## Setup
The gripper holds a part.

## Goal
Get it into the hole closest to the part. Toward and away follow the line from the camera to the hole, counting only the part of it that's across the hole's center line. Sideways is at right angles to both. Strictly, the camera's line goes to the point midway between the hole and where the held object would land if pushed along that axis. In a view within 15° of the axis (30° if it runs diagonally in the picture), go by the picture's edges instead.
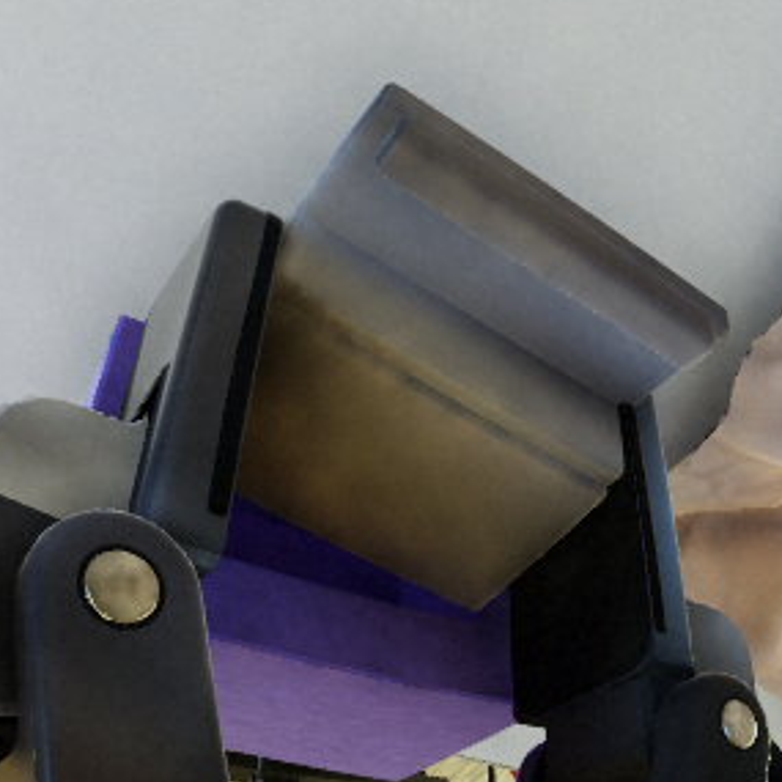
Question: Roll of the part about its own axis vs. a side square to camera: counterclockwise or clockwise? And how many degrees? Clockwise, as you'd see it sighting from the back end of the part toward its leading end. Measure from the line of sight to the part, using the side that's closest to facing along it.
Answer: Counterclockwise, 26°
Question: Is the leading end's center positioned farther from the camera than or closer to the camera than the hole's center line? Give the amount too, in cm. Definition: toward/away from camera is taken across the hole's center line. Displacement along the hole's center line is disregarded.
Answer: Farther, 0.02 cm
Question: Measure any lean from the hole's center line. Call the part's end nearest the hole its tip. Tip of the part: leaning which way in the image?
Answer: Left
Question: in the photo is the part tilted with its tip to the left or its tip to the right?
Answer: left
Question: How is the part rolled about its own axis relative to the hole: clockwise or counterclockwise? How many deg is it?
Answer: Clockwise, 9°
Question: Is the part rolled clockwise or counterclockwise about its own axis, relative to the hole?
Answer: Clockwise
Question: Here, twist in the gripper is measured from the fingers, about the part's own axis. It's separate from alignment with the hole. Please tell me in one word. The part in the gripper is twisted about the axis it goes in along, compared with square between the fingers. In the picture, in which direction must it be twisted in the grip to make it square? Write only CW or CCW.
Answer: CCW
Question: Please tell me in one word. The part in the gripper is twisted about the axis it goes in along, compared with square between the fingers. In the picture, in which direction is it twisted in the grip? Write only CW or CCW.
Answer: CW
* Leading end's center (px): (339, 474)
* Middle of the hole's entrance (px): (326, 513)
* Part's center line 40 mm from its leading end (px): (556, 278)
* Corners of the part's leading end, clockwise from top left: (207, 327), (493, 488), (473, 616), (148, 451)
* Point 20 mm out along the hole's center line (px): (406, 426)
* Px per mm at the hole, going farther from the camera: 6.2
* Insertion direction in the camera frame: [-0.46, 0.65, 0.60]
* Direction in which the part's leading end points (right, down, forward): [-0.51, 0.59, 0.63]
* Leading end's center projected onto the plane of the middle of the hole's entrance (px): (315, 501)
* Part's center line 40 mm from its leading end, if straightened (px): (533, 248)
